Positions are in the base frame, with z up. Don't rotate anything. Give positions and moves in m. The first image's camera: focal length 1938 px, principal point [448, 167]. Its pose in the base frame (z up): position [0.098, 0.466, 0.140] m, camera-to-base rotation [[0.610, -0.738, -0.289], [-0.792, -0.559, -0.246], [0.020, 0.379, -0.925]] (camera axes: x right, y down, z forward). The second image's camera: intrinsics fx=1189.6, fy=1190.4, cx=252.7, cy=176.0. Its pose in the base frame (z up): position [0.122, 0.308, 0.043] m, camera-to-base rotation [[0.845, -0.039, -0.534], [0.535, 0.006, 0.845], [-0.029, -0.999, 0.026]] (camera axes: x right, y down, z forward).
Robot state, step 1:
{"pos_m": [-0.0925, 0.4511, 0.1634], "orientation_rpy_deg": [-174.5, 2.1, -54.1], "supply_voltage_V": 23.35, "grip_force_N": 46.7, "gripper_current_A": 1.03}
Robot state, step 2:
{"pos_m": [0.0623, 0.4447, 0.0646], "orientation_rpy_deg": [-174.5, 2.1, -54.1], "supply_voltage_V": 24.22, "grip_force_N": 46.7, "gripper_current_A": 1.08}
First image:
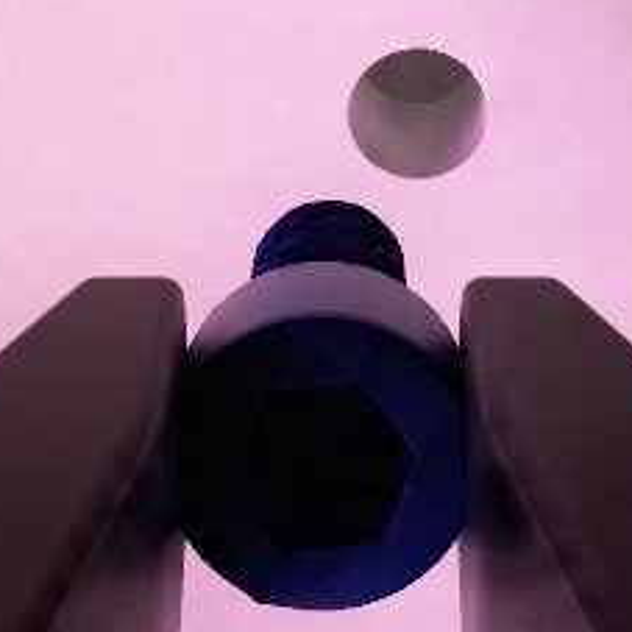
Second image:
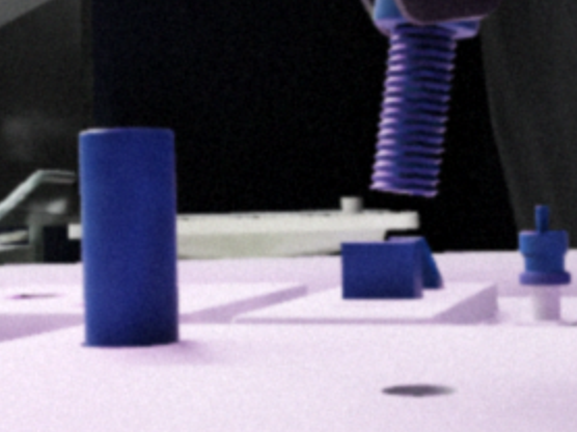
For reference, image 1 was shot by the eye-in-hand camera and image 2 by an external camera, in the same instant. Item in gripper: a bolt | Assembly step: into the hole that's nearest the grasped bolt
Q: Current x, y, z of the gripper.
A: [0.0623, 0.4447, 0.0646]

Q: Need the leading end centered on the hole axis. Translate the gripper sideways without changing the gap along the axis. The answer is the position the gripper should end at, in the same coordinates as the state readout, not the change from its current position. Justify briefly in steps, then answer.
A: Now at [0.0623, 0.4447, 0.0646]
Move by [0.0032, -0.0039, 0.0000]
x: 0.0623 + 0.0032 = 0.0655
y: 0.4447 - 0.0039 = 0.4408
z: 0.0646 + 0.0000 = 0.0646
Answer: [0.0655, 0.4408, 0.0646]
